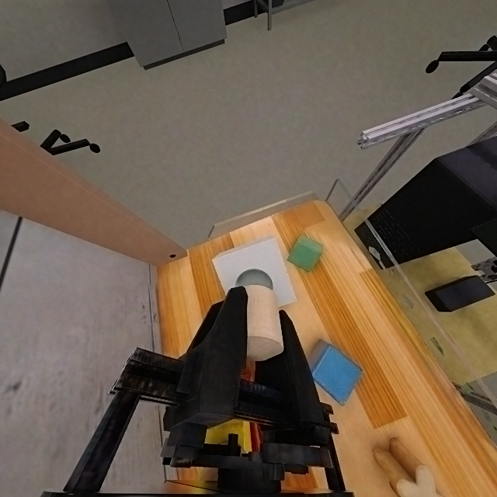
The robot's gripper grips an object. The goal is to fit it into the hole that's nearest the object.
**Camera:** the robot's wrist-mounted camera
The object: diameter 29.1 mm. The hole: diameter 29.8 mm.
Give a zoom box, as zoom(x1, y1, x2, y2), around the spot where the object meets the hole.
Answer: zoom(180, 220, 330, 370)
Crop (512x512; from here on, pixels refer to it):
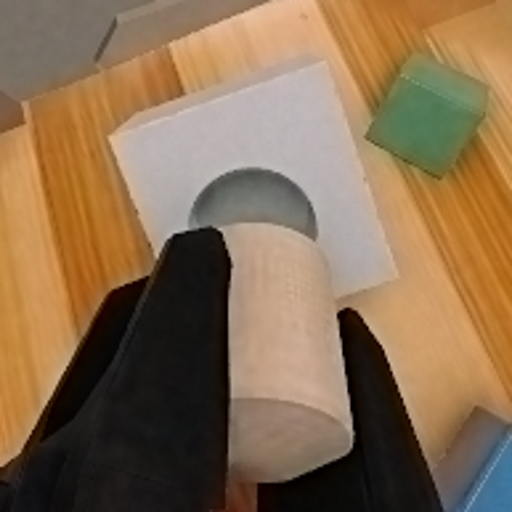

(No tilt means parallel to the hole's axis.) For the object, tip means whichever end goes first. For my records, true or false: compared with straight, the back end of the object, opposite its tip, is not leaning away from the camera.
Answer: False

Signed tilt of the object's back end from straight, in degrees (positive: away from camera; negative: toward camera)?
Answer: +28°

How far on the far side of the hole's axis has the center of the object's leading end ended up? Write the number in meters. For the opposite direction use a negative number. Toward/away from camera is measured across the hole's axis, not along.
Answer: 0.000

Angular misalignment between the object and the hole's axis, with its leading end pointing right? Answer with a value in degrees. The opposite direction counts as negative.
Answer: 2

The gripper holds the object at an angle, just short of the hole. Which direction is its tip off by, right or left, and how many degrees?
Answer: Right, 2 degrees

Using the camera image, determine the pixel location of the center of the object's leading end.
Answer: (253, 271)

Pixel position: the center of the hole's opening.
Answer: (252, 230)

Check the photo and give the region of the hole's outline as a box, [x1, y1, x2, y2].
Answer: [187, 168, 317, 291]

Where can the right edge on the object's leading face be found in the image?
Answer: (329, 271)

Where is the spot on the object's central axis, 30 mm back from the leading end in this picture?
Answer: (254, 444)

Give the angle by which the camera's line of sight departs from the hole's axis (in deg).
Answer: 22 degrees

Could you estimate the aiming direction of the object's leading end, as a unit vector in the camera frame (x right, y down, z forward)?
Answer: [0.03, -0.58, 0.81]

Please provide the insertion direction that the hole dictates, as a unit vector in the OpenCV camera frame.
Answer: [0.02, -0.13, 0.99]

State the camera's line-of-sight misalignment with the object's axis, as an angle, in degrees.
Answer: 53 degrees

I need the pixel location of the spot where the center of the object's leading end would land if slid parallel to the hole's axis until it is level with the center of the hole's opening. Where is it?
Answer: (251, 231)
